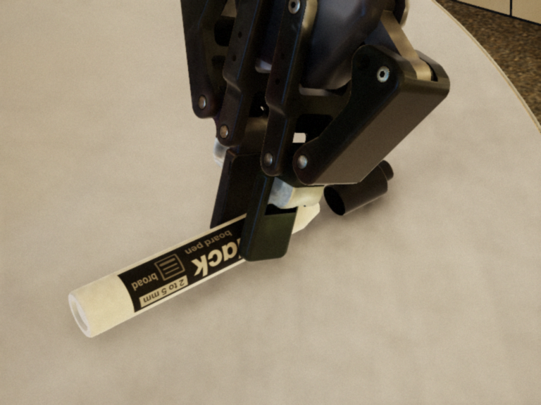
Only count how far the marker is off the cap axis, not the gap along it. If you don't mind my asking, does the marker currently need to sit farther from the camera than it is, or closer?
farther

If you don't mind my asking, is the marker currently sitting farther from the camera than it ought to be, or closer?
closer

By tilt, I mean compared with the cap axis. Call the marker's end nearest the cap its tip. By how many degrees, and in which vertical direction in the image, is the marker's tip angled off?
5° down

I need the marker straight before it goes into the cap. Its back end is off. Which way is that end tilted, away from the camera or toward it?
Toward the camera.

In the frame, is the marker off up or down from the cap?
up
